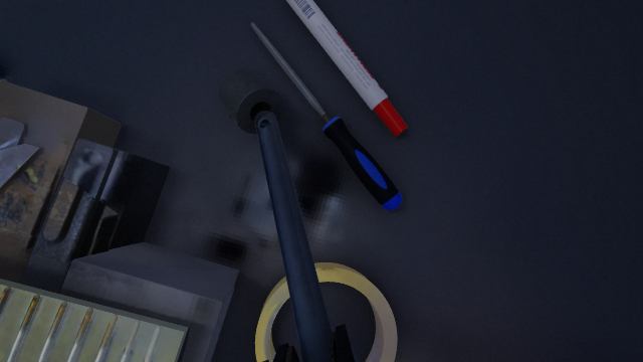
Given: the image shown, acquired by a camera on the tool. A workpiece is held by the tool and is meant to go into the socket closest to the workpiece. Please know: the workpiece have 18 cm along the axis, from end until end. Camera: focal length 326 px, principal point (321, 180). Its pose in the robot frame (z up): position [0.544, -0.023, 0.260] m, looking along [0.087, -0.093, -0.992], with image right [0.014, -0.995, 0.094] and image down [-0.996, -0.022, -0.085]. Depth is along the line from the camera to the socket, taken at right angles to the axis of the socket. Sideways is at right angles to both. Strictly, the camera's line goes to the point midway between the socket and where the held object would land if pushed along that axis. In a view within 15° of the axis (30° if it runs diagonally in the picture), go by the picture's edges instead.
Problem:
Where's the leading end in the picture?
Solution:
(265, 119)
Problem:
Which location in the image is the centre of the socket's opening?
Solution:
(260, 112)
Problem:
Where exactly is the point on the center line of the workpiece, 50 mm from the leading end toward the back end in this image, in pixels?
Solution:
(278, 177)
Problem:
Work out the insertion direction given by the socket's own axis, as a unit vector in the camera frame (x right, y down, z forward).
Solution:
[-0.56, -0.62, 0.55]
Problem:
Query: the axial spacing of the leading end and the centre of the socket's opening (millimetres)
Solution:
6.9 mm
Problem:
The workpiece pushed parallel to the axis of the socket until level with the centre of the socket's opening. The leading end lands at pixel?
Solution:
(260, 113)
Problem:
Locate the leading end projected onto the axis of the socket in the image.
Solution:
(265, 117)
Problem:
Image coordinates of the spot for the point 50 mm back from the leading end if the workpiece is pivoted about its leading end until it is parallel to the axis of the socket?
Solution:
(306, 164)
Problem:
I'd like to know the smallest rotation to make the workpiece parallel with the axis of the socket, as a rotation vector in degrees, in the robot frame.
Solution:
[10, 5, 17]
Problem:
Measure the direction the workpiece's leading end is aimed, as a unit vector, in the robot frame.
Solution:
[0.81, 0.21, -0.54]
